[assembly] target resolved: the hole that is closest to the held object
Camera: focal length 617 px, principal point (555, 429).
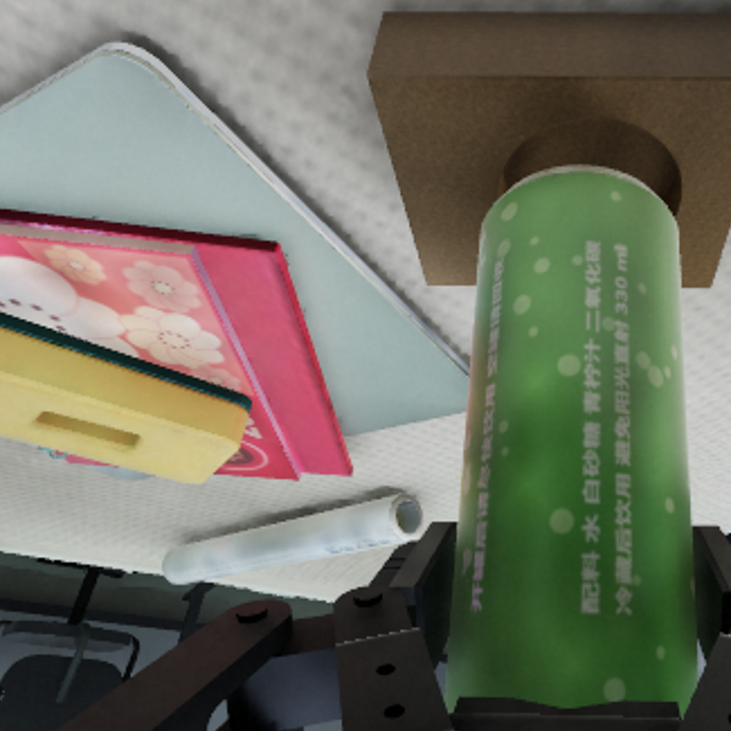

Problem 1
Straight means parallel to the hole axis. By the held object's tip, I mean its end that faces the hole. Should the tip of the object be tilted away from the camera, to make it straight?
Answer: Yes

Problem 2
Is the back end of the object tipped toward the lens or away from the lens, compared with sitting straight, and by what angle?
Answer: Away from the lens, 8.9°

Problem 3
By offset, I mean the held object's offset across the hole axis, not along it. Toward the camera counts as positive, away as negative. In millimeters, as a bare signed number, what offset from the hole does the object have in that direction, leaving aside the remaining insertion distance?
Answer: 7.8

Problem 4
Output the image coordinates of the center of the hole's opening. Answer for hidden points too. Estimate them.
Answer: (589, 200)

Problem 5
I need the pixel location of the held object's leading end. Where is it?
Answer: (579, 224)

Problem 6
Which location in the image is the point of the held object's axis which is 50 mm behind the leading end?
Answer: (576, 383)

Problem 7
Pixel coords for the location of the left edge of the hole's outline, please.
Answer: (498, 202)

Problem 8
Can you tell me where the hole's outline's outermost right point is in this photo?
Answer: (681, 198)

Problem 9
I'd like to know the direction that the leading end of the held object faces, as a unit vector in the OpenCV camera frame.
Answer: [0.03, -0.95, 0.33]

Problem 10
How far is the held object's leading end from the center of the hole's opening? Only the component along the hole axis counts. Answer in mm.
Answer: 18.4 mm

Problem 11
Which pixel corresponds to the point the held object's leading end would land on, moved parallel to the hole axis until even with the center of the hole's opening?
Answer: (579, 180)
